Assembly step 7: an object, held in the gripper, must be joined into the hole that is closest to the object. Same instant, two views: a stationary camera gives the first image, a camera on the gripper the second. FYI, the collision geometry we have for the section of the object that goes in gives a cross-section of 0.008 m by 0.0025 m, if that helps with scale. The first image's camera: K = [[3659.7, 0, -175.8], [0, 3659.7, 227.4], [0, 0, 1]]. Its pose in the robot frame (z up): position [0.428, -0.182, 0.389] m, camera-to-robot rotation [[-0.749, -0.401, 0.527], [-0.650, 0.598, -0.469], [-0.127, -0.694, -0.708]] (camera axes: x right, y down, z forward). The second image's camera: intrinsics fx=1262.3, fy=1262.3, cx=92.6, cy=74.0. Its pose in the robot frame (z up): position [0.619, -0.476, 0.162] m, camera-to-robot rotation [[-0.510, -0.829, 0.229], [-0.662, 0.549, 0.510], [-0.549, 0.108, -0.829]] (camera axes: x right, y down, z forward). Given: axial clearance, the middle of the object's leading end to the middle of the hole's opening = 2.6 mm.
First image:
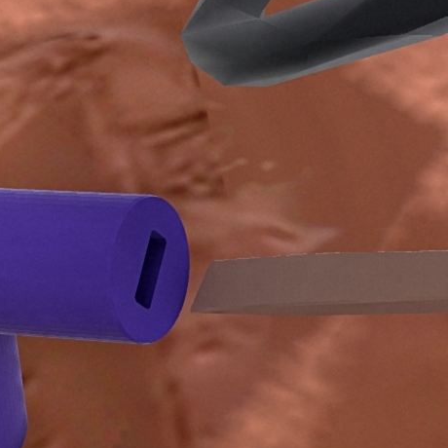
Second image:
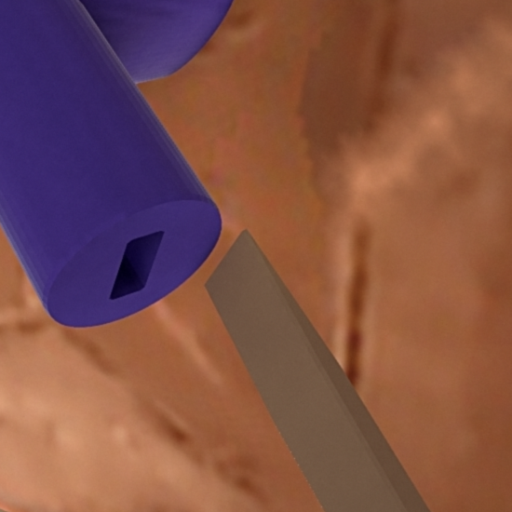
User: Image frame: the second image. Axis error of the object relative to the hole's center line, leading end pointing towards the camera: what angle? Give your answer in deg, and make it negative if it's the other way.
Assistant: -4
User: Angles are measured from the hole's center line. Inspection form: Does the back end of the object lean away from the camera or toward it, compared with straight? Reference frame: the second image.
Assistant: The back end leans 4° toward the camera.
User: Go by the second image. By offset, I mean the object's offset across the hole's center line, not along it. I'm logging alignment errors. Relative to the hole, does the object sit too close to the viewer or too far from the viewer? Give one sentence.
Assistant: It sits too far from the viewer.
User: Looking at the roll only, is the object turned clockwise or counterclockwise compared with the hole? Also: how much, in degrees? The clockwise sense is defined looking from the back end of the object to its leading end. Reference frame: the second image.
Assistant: Clockwise, 17°
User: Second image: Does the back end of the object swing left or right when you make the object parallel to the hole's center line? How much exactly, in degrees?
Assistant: Right, 2°
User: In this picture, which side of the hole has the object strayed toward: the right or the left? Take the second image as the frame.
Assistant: It has strayed toward the right.
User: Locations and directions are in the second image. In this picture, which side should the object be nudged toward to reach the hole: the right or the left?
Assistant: It should be nudged toward the left.
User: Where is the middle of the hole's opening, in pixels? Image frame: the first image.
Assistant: [150, 269]
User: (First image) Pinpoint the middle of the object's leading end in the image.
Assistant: [201, 286]
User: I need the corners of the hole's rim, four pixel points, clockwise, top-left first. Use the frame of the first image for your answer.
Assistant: [152, 228], [167, 240], [149, 311], [133, 299]
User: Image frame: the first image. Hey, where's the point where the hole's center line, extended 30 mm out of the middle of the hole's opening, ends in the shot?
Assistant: [370, 282]
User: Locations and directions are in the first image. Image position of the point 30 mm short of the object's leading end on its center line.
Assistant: [415, 282]
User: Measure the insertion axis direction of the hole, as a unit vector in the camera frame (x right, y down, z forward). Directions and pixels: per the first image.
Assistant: [-0.79, -0.04, 0.61]
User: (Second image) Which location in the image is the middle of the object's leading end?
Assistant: [225, 258]
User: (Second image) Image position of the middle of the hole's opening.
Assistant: [136, 265]
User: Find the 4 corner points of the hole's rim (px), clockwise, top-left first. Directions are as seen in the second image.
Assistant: [128, 240], [165, 229], [143, 289], [108, 301]
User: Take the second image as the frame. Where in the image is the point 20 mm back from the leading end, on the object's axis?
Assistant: [338, 448]
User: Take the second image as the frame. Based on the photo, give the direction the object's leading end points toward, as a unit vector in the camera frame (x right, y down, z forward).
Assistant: [-0.39, -0.67, 0.63]
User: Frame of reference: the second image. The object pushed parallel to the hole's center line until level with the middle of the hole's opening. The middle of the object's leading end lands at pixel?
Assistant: [211, 236]
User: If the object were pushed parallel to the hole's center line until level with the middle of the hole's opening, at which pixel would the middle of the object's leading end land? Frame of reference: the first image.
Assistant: [183, 285]
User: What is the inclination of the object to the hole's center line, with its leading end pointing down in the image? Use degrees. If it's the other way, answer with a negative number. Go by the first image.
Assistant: +4
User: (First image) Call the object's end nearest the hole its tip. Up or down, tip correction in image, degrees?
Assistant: Up 4°
